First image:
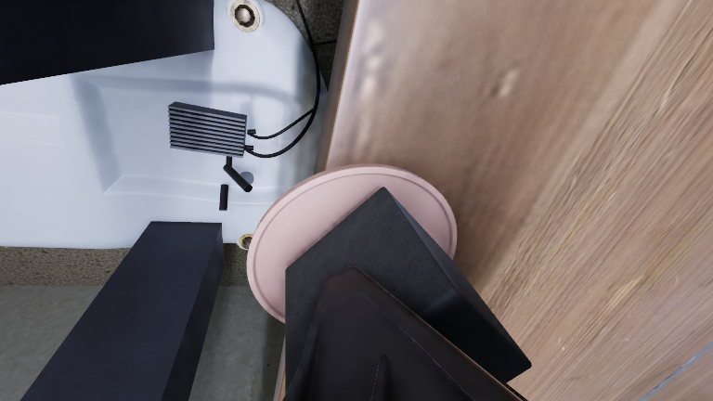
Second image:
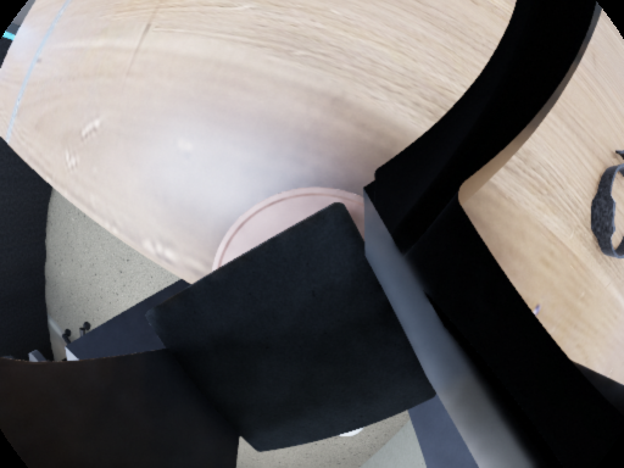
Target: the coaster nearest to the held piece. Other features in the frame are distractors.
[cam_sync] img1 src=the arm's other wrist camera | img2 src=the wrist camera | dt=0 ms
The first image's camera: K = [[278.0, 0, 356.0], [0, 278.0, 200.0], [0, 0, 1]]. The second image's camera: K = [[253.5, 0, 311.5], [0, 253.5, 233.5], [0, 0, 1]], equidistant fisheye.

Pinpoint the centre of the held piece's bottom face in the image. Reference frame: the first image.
(372, 262)

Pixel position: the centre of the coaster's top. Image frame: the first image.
(358, 263)

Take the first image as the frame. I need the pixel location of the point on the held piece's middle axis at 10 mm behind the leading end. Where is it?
(379, 278)

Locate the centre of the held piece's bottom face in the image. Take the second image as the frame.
(308, 291)

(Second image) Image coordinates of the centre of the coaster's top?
(315, 301)

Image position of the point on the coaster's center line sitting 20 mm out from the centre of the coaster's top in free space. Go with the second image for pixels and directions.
(312, 322)

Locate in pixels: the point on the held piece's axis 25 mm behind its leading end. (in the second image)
(301, 318)

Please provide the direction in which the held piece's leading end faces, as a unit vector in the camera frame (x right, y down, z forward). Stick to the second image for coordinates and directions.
[0.07, -0.12, 0.99]

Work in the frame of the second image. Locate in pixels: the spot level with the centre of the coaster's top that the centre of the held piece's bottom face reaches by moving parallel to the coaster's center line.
(308, 287)

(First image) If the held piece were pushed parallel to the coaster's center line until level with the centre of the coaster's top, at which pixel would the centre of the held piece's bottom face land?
(370, 255)

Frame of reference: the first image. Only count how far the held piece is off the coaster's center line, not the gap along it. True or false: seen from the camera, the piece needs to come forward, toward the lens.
False

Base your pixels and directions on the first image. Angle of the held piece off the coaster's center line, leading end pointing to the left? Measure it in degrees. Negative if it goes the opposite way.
0

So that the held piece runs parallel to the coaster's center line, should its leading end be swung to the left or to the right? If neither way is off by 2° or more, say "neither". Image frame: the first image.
neither

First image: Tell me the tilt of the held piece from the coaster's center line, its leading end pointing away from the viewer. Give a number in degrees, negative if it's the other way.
1

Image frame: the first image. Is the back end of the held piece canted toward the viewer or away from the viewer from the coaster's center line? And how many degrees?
1° toward

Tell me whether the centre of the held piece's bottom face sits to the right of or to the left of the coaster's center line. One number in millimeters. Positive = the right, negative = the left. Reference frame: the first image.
6.2
